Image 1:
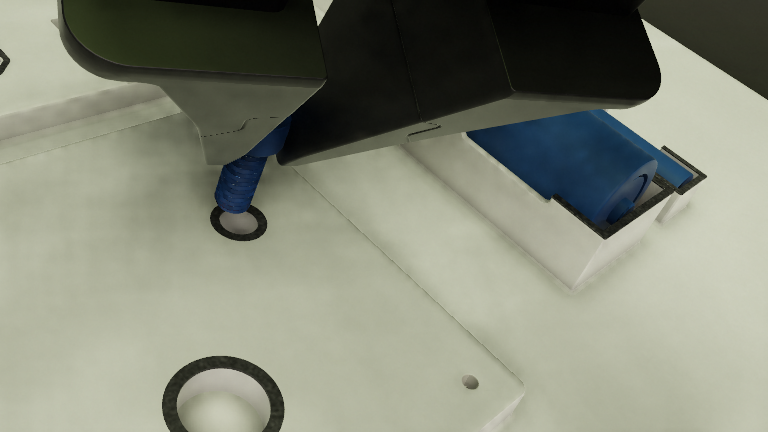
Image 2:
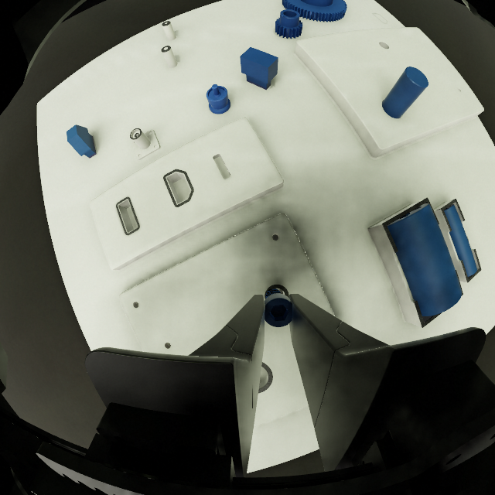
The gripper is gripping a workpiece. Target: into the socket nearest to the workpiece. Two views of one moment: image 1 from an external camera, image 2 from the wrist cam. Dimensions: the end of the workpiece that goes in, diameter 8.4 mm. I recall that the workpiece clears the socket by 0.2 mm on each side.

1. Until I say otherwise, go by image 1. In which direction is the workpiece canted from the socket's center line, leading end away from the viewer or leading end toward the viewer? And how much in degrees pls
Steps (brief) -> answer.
Leading end at (232,199)
10 mm back along its center line: (241,169)
If it were straight, that would be at (239,166)
The difference has a component of 3.0 px toward the viewer
At about 2.96 px/mm, that's 3.0 / 2.96 = 1.0 mm
Its rear end leans asin(1.0 / 10) = 6° that way, so its leading end points away from the viewer
Final answer: away, 6°
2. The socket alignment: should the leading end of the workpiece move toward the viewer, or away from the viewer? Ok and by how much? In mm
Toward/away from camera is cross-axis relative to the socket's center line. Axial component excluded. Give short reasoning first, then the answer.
Leading end at (232,199), socket at (239,220)
Gap along the axis ≈ 5.6 mm
Pushed straight in, it lands at (228,217)
Its miss has a component of 0.6 px away from the viewer
Scale that way ≈ 3.0 px/mm
Offset = 0.6 / 3.0 = 0.2 mm
Final answer: toward, 0.2 mm
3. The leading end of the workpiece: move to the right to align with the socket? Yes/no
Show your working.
Leading end at (232,199), socket at (239,220)
Gap along the axis ≈ 5.6 mm
Pushed straight in, it lands at (228,217)
Its miss has a component of 11.0 px to the left
Scale that way ≈ 4.46 px/mm
Offset = 11.0 / 4.46 = 2.5 mm
Final answer: yes
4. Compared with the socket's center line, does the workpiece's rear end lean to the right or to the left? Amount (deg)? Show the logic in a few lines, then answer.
Leading end at (232,199)
10 mm back along its center line: (241,169)
If it were straight, that would be at (239,166)
The difference has a component of 2.9 px to the right
At about 4.74 px/mm, that's 2.9 / 4.74 = 0.6 mm
Its rear end leans asin(0.6 / 10) = 3° that way, so its leading end points to the left
Final answer: right, 3°
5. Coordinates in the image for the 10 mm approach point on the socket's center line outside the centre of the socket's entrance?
(246,188)
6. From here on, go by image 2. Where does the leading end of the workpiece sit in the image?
(273,295)
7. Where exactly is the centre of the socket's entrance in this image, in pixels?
(276,296)
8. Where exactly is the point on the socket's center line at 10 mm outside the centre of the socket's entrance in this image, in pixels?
(278,298)
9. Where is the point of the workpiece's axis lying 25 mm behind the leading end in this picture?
(277,309)
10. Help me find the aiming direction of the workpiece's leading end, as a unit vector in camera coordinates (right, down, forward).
[0.03, -0.05, 1.00]
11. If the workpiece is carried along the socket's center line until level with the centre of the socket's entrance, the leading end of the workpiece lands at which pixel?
(272,294)
